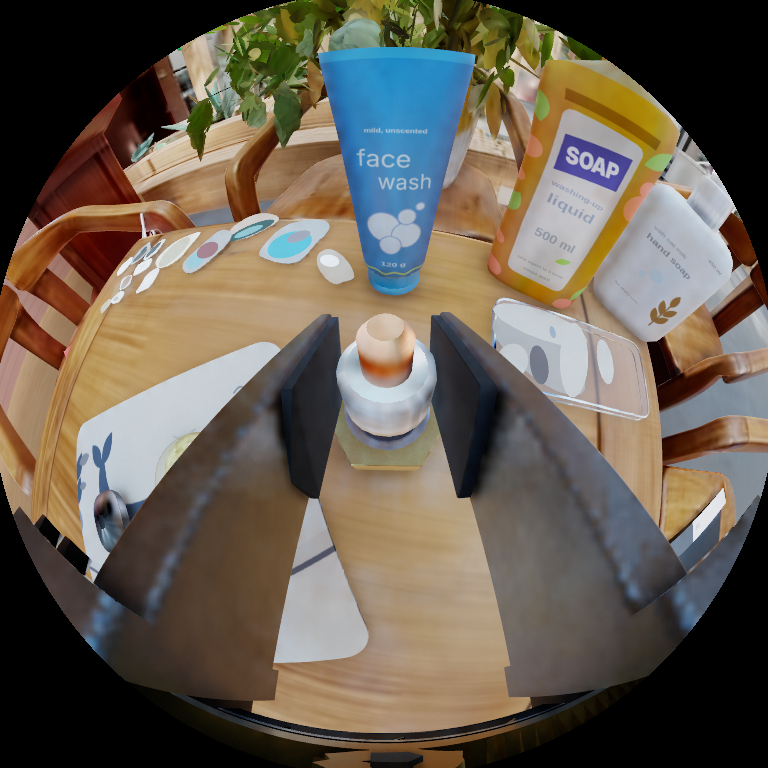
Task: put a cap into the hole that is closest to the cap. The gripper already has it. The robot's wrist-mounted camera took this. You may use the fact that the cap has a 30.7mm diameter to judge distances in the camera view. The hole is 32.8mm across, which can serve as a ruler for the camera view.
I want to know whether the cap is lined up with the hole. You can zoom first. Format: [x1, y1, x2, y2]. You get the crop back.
[290, 280, 510, 500]
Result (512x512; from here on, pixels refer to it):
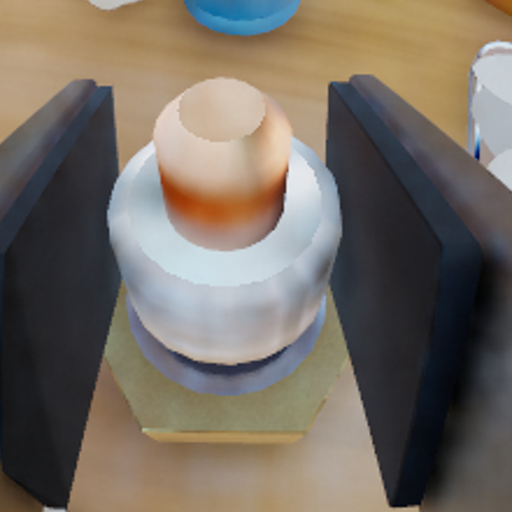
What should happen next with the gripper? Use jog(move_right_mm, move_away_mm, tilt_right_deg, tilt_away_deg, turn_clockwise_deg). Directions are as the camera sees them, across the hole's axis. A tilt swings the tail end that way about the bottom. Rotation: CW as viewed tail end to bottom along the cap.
jog(-0.3, 5.2, 0, -9, 0)
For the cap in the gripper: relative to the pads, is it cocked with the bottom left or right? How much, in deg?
right, 1 degree
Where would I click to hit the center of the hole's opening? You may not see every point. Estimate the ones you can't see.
x=226, y=295
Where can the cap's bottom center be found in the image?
x=227, y=269
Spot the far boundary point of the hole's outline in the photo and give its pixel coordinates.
x=223, y=220
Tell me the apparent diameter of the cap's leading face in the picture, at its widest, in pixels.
200 px
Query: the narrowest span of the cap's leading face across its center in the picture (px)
176 px
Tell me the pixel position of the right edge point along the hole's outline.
x=307, y=292
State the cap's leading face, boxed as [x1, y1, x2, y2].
[127, 187, 326, 364]
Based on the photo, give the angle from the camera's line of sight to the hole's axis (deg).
17 degrees
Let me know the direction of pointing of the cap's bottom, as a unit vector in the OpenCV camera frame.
[0.03, 0.51, 0.86]
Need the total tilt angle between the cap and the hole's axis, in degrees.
9 degrees
